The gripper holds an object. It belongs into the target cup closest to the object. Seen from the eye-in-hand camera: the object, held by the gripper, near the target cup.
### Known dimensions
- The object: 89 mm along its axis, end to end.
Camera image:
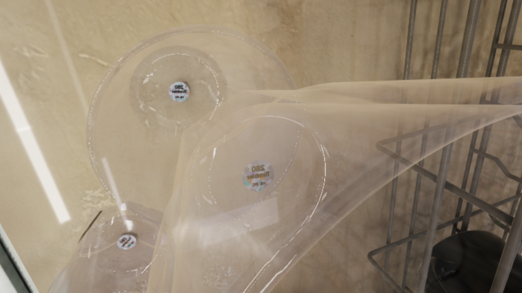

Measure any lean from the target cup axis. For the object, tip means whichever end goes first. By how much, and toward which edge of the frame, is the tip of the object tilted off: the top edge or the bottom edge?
6.6° toward the bottom edge

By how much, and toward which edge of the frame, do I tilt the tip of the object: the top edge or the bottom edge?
6.6° toward the top edge

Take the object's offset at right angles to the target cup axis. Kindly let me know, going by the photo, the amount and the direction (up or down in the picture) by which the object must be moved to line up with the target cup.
Up, 11.9 mm

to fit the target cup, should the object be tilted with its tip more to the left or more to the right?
left

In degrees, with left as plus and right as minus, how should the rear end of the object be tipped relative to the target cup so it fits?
-1.8°

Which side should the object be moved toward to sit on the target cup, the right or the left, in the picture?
left
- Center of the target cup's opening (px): (208, 139)
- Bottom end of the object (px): (255, 173)
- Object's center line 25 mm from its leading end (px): (280, 200)
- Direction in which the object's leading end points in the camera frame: [-0.32, -0.26, 0.91]
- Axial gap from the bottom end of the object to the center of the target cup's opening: 11.4 mm
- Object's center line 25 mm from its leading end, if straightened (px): (283, 207)
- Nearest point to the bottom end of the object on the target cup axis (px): (214, 150)
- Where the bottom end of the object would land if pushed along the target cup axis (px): (246, 161)
